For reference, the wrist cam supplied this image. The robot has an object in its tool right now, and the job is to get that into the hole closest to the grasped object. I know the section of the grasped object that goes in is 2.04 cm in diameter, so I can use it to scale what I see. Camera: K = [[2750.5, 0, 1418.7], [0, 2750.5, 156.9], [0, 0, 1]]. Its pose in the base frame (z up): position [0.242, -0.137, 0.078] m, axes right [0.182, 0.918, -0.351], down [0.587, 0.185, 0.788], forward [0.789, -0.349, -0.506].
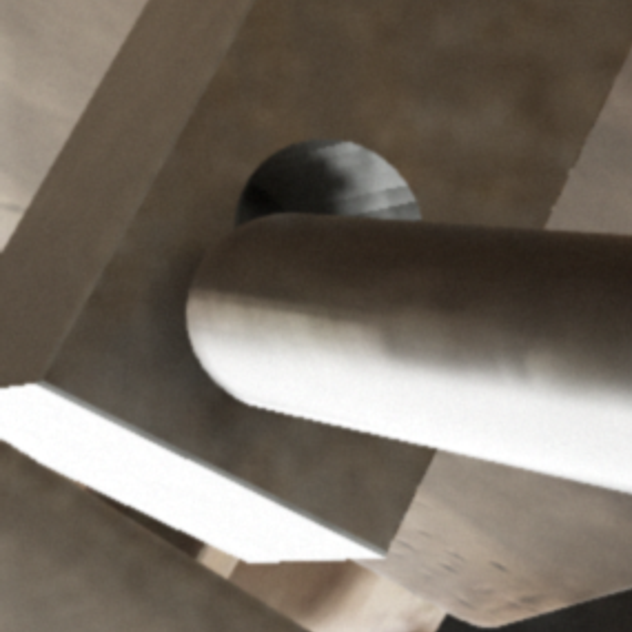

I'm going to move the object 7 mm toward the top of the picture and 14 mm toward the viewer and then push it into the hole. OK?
No. That move goes the wrong way. Tilt the object's back end 6° toward the top of the picture and 7° away from the viewer, pivoting on its leading end. Move the object 7 mm toward the top of the picture and 14 mm away from the viewer. Then slide it straight in.

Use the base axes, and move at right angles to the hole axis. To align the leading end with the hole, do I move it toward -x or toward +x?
+x

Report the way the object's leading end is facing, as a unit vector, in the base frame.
[0.48, -0.86, -0.16]

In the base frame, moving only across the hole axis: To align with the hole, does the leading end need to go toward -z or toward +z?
-z

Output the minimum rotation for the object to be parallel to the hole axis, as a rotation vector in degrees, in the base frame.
[-8, -4, -1]

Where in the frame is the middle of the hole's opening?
(331, 234)

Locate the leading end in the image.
(288, 311)

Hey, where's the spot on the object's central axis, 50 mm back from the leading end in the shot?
(481, 339)

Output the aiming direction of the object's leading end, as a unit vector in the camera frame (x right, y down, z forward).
[-0.65, -0.01, 0.76]

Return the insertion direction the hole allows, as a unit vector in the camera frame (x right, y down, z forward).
[-0.72, 0.12, 0.68]

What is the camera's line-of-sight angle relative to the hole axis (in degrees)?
26°

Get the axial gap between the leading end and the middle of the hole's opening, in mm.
17 mm

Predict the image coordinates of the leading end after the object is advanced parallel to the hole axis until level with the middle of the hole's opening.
(217, 323)

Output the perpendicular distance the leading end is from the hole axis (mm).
16 mm
